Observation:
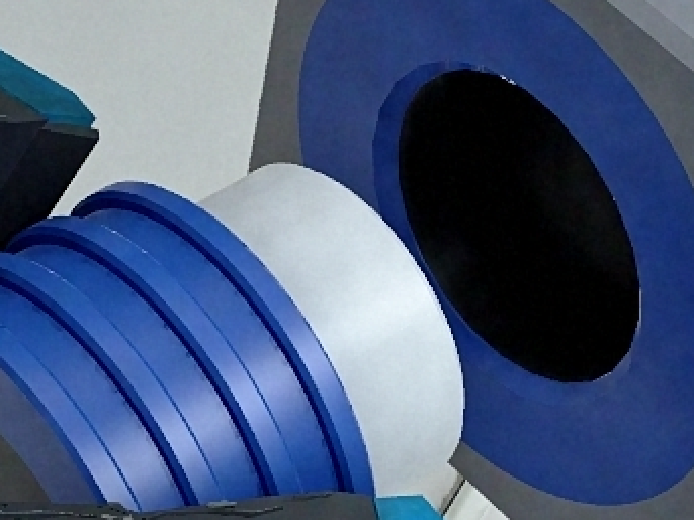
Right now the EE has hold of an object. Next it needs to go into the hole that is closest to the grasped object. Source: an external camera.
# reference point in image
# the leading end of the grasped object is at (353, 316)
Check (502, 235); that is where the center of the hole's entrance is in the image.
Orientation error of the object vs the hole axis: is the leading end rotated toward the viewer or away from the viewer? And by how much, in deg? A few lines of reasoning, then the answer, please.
If it were straight, the object would be seen about 58° from end-on
It's seen about 62° from end-on
Its back end leans 62 - 58 = 4° away from the viewer, so its leading end points toward the viewer
So: toward, 4°
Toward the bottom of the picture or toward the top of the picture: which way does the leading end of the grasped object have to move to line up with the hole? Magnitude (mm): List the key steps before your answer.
Leading end at (353, 316), hole at (502, 235)
Gap along the axis ≈ 19.0 mm
Pushed straight in, it lands at (499, 232)
Its miss has a component of 4.4 px toward the top of the picture
Scale that way ≈ 10.44 px/mm
Offset = 4.4 / 10.44 = 0.4 mm
So: down, 0.4 mm
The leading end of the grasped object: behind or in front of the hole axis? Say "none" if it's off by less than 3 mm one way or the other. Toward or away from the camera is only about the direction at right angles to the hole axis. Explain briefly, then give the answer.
Leading end at (353, 316), hole at (502, 235)
Gap along the axis ≈ 19.0 mm
Pushed straight in, it lands at (499, 232)
Its miss has a component of 1.2 px away from the viewer
Scale that way ≈ 6.1 px/mm
Offset = 1.2 / 6.1 = 0.2 mm
So: none
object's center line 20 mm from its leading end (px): (181, 418)
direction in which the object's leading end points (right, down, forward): [0.70, -0.45, 0.55]
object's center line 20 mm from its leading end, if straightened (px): (186, 412)
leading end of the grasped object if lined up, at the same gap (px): (356, 319)
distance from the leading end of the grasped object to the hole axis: 0.5 mm
